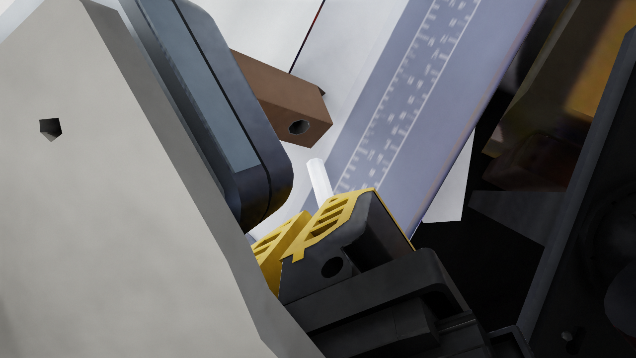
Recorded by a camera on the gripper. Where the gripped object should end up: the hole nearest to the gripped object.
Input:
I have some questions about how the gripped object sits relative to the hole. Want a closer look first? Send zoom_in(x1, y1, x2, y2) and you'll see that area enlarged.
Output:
zoom_in(230, 80, 390, 240)
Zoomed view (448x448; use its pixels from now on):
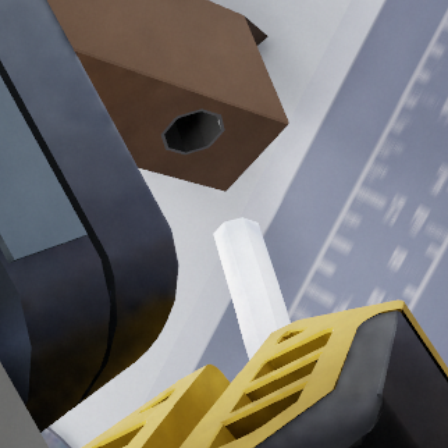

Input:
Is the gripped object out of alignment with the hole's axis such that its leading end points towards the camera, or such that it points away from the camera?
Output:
away

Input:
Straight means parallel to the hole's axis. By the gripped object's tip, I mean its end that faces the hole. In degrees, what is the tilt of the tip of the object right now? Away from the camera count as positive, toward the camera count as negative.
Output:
+5°

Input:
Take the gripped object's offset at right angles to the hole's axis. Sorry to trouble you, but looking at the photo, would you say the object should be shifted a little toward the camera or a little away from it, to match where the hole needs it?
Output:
away

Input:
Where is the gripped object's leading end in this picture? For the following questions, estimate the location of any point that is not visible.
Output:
(237, 233)

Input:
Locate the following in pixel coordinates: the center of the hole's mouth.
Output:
(193, 132)

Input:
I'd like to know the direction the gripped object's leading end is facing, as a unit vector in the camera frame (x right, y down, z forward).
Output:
[-0.20, -0.78, 0.60]

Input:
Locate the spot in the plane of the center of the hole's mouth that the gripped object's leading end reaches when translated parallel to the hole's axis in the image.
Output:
(194, 113)
